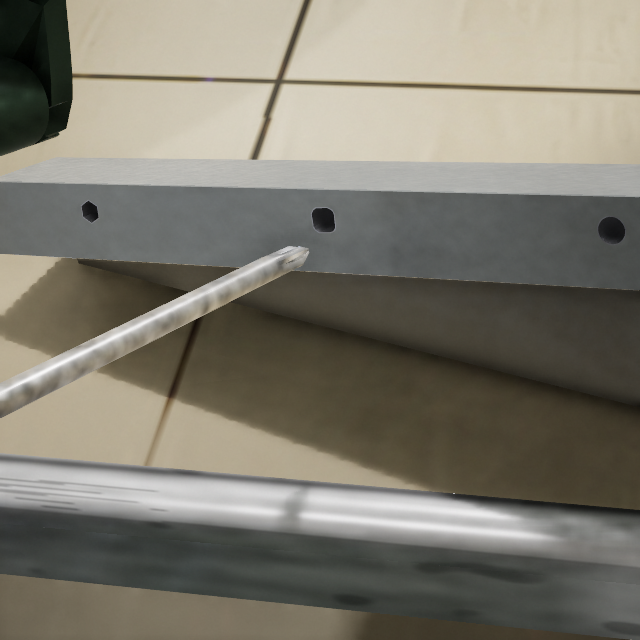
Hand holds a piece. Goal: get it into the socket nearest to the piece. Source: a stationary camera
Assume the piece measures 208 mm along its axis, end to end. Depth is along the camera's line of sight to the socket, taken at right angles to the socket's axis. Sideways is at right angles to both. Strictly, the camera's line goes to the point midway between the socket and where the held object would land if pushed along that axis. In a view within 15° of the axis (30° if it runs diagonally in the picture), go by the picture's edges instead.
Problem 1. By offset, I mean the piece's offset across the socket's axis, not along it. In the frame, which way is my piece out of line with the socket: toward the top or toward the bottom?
bottom
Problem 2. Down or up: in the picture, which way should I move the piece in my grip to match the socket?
up
